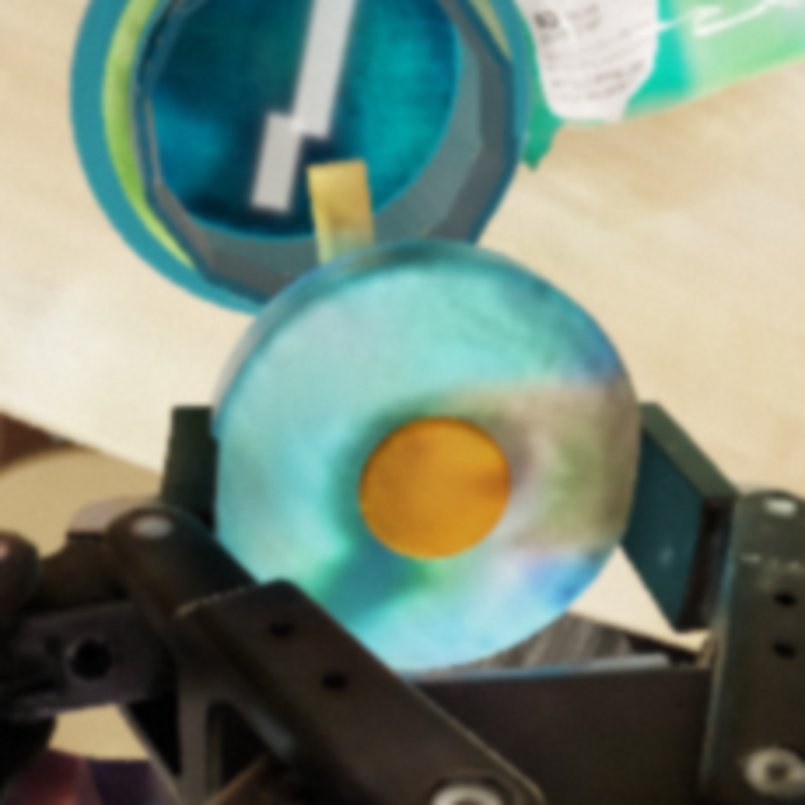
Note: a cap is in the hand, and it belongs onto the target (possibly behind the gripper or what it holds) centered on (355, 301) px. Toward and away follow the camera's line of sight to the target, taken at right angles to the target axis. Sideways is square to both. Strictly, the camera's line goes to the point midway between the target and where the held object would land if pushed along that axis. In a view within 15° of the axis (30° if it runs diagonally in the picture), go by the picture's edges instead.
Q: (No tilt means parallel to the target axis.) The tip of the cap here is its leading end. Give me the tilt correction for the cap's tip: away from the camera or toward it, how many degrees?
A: Toward the camera, 7°
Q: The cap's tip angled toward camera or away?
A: away
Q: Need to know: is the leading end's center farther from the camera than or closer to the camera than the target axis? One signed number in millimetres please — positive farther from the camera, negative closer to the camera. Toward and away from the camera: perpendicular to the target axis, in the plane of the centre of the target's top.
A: 25.0
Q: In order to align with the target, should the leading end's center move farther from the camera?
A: no
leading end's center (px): (415,445)
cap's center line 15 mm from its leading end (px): (432,480)
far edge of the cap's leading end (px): (483,609)
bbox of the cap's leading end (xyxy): [205, 238, 612, 626]
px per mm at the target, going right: 6.2
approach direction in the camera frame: [-0.02, -0.34, 0.94]
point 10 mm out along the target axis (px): (365,324)
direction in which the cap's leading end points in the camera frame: [0.01, -0.21, 0.98]
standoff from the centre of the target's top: 6.5 mm
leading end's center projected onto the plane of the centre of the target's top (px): (408,428)
